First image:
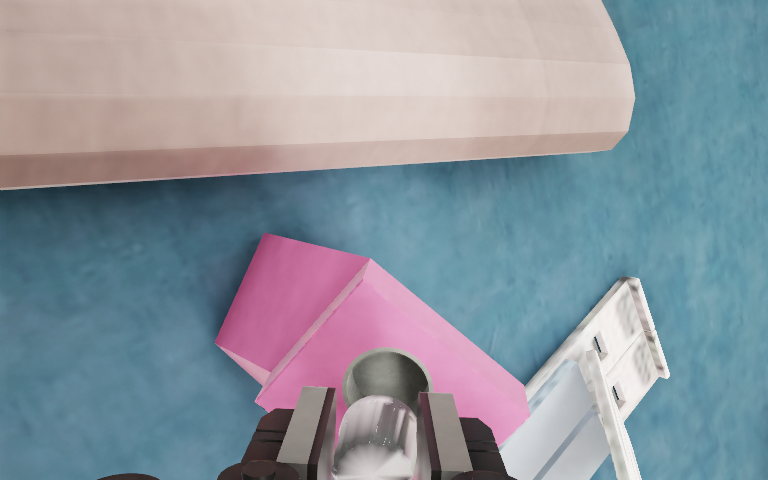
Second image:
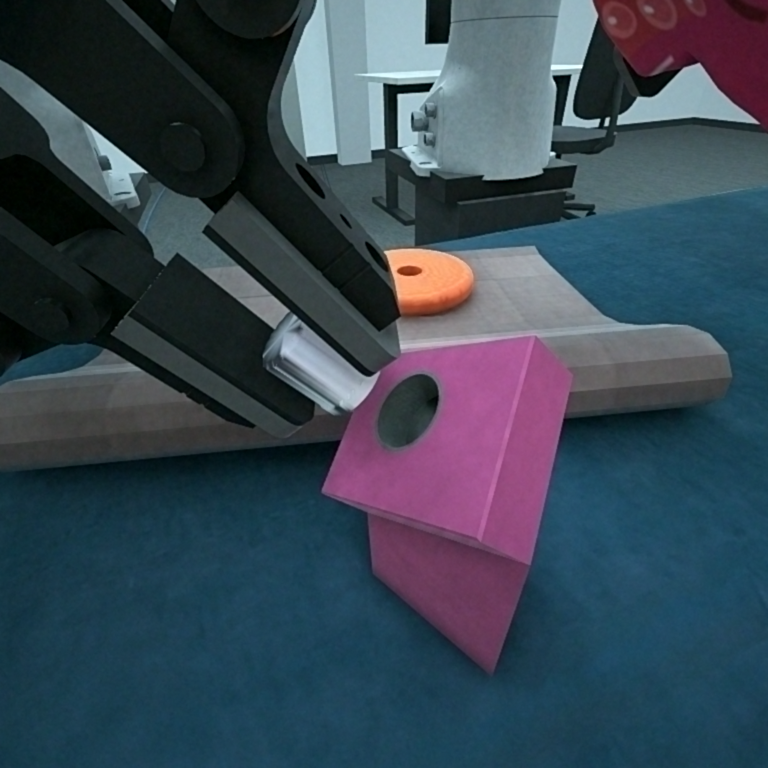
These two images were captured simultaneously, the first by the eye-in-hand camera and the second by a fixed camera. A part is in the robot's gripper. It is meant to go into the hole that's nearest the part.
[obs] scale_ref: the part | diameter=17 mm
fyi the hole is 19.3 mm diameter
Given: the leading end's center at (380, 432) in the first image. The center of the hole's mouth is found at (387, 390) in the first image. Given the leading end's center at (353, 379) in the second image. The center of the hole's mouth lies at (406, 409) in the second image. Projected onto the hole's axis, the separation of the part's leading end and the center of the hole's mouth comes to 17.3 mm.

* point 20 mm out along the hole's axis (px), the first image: (379, 432)
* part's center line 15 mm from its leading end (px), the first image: (373, 467)
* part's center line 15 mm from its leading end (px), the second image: (296, 340)
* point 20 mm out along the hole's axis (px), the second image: (343, 368)
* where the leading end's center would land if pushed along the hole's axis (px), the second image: (407, 414)
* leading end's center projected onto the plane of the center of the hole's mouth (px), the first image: (387, 396)
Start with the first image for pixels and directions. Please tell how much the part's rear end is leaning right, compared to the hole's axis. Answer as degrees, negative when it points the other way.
-1
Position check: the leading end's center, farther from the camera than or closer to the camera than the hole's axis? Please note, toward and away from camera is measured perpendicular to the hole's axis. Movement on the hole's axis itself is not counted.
farther
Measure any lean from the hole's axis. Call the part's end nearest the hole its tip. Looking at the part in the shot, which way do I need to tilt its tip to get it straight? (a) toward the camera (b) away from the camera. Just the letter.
a
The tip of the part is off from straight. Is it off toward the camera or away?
away
